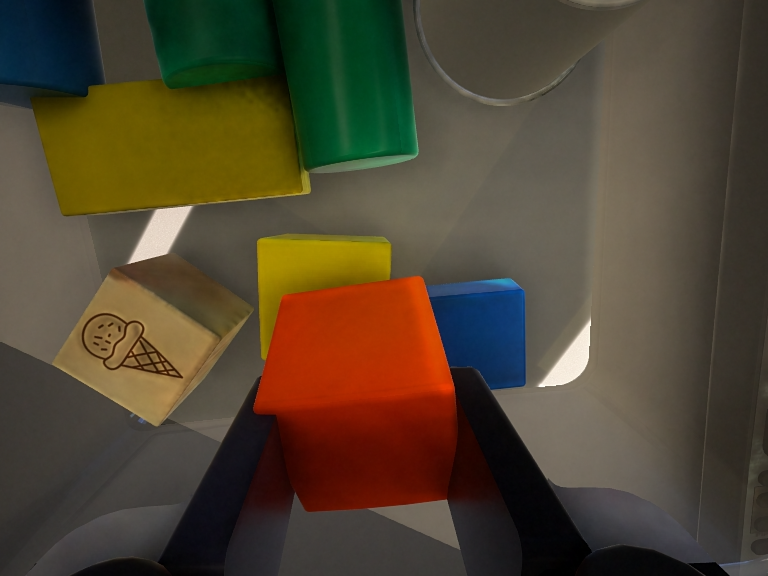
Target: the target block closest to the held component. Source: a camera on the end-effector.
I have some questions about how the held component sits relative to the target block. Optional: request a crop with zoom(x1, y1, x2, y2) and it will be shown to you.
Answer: zoom(180, 180, 530, 530)
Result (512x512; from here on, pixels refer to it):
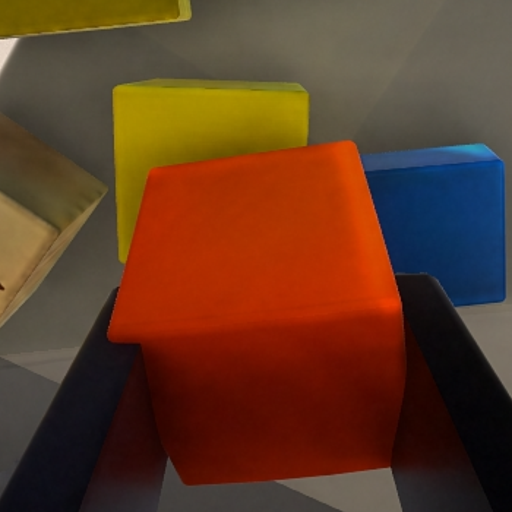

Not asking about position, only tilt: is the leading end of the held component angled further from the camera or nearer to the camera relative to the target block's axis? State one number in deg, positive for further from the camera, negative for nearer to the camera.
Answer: -20.8

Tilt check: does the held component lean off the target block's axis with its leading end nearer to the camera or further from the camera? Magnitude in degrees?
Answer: nearer, 20.8°

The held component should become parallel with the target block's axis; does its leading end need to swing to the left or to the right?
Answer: right

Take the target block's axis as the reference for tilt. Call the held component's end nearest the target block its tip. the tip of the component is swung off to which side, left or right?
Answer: left

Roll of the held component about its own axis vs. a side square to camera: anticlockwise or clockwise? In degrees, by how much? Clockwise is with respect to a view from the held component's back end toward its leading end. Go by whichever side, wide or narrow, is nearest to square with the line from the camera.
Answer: anticlockwise, 10.7°

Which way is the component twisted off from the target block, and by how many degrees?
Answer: Counterclockwise, 11.6°

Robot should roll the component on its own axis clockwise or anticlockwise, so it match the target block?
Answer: clockwise

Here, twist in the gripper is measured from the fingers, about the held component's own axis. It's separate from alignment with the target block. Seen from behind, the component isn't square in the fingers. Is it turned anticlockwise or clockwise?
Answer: anticlockwise

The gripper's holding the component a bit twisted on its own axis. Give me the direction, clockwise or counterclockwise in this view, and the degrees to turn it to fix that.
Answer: Clockwise, 9.7°

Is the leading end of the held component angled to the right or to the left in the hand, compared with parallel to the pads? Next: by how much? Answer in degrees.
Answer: right, 1.1°

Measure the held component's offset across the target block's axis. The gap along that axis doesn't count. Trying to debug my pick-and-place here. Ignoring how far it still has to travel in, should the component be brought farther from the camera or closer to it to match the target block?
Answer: Closer

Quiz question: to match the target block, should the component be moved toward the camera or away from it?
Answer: Toward it

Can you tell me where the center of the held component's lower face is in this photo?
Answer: [269, 233]

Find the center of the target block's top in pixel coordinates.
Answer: [210, 182]

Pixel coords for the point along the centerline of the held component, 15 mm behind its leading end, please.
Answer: [268, 311]

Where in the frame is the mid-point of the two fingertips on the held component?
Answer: [277, 357]

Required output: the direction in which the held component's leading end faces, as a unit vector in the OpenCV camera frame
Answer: [-0.03, -0.55, 0.83]

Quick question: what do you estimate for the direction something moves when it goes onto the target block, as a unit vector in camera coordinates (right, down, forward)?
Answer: [-0.04, -0.21, 0.98]

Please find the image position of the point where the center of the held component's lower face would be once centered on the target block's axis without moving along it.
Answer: [204, 195]

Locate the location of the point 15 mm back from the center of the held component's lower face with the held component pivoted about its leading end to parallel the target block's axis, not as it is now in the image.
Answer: [268, 275]

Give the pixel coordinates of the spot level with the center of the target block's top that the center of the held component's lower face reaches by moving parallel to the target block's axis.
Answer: [270, 218]

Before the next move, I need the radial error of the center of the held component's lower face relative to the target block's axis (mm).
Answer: 11.4 mm
